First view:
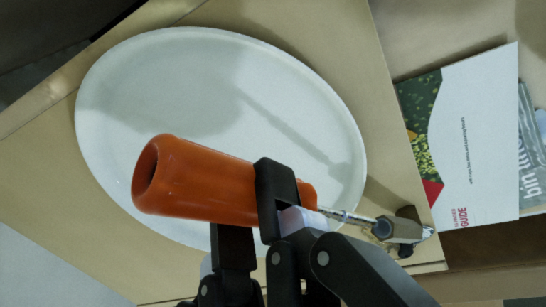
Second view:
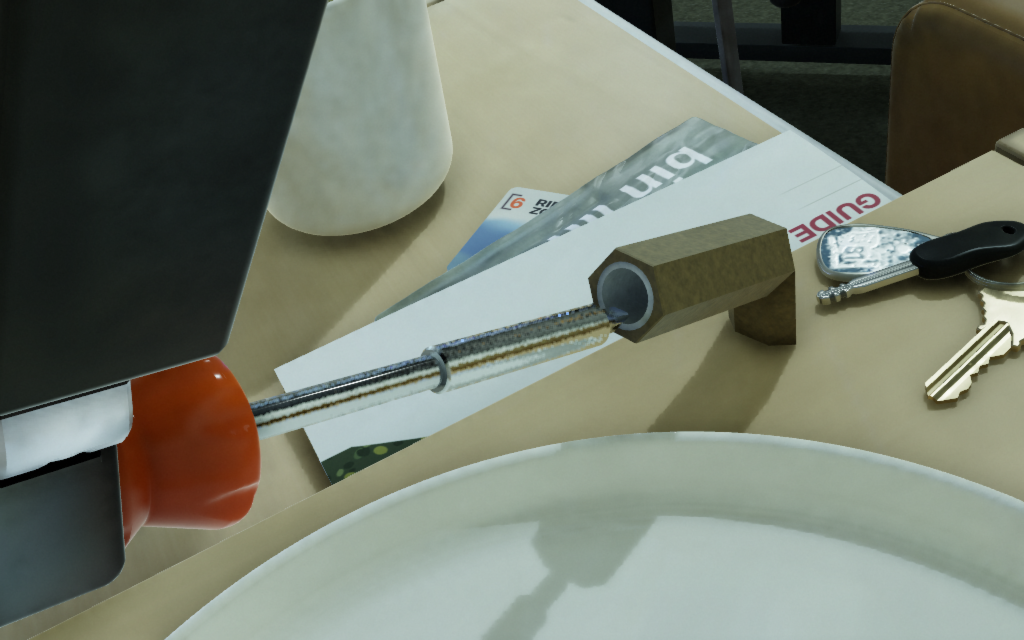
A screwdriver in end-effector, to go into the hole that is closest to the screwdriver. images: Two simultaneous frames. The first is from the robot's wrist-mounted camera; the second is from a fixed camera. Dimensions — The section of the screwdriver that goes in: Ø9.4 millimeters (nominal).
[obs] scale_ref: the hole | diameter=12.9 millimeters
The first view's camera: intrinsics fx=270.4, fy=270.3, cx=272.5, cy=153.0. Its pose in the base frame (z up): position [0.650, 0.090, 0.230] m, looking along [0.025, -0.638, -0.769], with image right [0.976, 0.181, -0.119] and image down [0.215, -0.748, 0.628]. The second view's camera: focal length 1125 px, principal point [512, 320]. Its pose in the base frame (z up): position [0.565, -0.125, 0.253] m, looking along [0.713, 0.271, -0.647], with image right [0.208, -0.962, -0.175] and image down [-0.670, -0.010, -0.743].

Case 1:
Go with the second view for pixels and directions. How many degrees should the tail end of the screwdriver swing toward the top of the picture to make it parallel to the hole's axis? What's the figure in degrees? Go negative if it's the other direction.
-2
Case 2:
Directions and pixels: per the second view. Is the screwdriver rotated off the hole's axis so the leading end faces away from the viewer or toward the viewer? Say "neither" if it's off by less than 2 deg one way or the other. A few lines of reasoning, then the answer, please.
If it were straight, the screwdriver would be seen about 39° from end-on
It's seen about 42° from end-on
Its tail end leans 42 - 39 = 3° away from the viewer, so its leading end points toward the viewer
Final answer: Toward
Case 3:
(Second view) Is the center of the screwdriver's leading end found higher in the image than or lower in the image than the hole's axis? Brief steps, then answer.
Leading end at [627, 315], hole at [624, 296]
Gap along the axis ≈ 0.3 mm
Pushed straight in, it lands at [628, 315]
Its miss has a component of 19.3 px toward the bottom of the picture
Scale that way ≈ 4.42 px/mm
Offset = 19.3 / 4.42 = 4.4 mm
Final answer: Lower
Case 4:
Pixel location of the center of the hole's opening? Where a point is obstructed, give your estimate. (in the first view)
[382, 228]
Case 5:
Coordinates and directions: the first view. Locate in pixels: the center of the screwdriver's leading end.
[377, 224]
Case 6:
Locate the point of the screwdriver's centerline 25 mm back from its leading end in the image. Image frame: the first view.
[363, 220]
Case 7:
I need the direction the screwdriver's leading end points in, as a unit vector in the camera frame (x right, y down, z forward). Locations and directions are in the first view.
[0.69, 0.28, 0.67]
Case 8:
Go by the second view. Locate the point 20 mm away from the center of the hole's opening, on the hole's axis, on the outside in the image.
[568, 313]
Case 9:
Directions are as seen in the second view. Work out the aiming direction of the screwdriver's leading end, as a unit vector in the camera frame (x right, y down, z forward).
[0.72, -0.19, 0.67]
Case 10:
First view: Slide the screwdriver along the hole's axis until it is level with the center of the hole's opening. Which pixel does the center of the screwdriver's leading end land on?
[378, 224]
